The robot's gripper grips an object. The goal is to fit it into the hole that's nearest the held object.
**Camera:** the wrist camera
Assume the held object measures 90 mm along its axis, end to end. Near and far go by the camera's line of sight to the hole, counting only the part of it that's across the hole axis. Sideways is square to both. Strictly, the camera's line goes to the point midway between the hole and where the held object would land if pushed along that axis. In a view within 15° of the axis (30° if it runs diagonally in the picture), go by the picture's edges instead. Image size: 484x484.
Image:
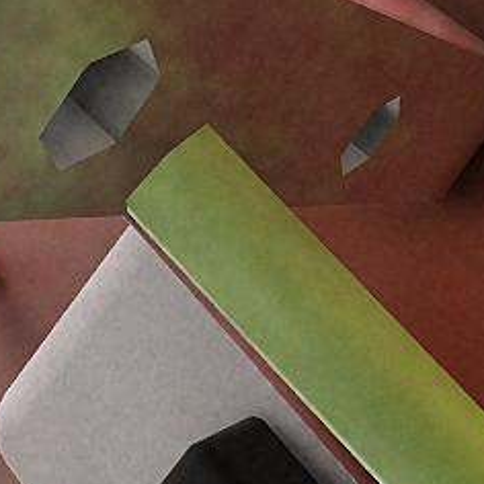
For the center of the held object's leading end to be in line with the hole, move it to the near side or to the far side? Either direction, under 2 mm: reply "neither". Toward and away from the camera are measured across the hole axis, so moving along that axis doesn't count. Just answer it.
neither
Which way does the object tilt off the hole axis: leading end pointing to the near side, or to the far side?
near side
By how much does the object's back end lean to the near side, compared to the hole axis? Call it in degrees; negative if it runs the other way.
-15
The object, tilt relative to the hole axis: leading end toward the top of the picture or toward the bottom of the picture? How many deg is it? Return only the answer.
5° up
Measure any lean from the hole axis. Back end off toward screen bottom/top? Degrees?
Toward screen bottom, 5°
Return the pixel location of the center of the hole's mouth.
(103, 105)
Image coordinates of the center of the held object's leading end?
(166, 166)
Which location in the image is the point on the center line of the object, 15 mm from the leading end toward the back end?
(334, 354)
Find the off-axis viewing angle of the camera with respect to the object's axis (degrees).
82
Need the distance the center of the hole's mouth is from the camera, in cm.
7.3 cm
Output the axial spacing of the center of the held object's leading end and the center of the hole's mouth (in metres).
0.0061
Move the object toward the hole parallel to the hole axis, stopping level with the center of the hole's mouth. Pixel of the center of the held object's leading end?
(103, 108)
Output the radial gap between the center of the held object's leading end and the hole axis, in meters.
0.0003
